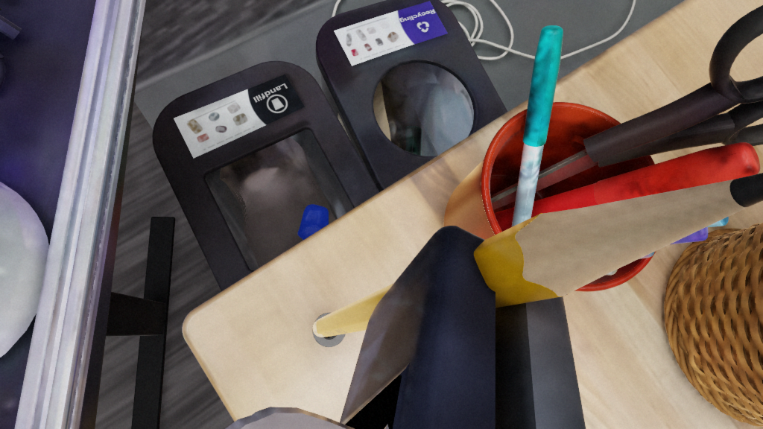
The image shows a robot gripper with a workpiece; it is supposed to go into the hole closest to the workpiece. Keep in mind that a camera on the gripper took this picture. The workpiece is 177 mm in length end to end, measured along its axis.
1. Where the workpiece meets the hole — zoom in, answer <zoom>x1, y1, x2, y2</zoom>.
<zoom>260, 290, 360, 390</zoom>
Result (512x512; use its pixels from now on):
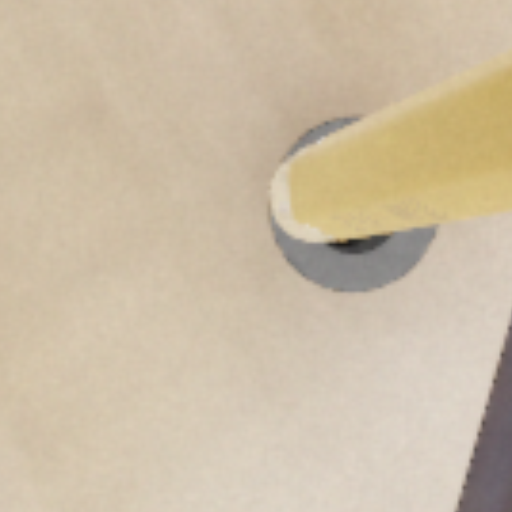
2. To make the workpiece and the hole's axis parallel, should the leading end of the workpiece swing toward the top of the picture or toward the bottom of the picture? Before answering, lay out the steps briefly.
Leading end at (316, 194)
50 mm back along its center line: (429, 157)
If it were straight, that would be at (336, 197)
The difference has a component of 39.7 px toward the top of the picture
At about 16.9 px/mm, that's 39.7 / 16.9 = 2.3 mm
Its rear end leans asin(2.3 / 50) = 3° that way, so its leading end points toward the bottom of the picture
Answer: Up
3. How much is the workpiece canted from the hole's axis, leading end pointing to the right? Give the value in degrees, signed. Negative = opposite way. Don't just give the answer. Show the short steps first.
Leading end at (316, 194)
50 mm back along its center line: (429, 157)
If it were straight, that would be at (336, 197)
The difference has a component of 92.2 px to the right
At about 16.59 px/mm, that's 92.2 / 16.59 = 5.6 mm
Its rear end leans asin(5.6 / 50) = 6° that way, so its leading end points to the left
Answer: -6
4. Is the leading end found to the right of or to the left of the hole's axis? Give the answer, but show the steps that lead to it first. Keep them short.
Leading end at (316, 194), hole at (355, 203)
Gap along the axis ≈ 33.7 mm
Pushed straight in, it lands at (307, 193)
Its miss has a component of 48.6 px to the left
Scale that way ≈ 10.56 px/mm
Offset = 48.6 / 10.56 = 4.6 mm
Answer: Left
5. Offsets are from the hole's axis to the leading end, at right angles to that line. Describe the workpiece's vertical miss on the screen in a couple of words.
Too far up
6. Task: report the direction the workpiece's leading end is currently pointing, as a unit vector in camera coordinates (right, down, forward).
[-0.26, 0.28, 0.92]
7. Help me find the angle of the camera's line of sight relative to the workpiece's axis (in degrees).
8
